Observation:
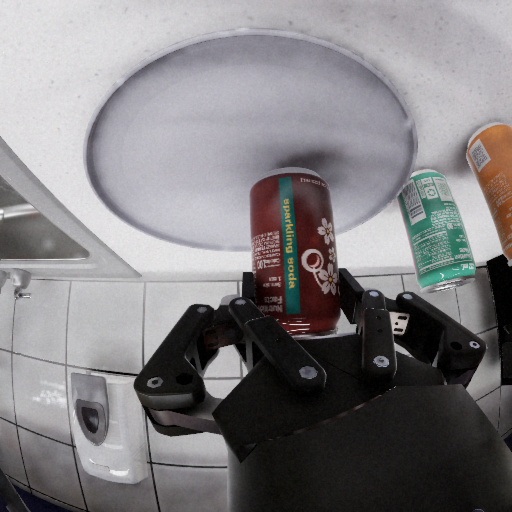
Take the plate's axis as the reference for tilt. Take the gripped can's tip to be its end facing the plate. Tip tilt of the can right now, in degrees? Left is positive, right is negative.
-2°
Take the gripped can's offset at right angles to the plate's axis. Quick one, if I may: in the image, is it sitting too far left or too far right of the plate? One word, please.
right
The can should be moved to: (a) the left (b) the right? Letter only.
a
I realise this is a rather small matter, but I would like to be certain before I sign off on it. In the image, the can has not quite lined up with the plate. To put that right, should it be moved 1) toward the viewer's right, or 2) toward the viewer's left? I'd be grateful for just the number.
2
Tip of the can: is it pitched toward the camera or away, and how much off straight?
Toward, 10°
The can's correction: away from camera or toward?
Away from the camera.
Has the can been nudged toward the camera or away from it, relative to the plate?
Toward it
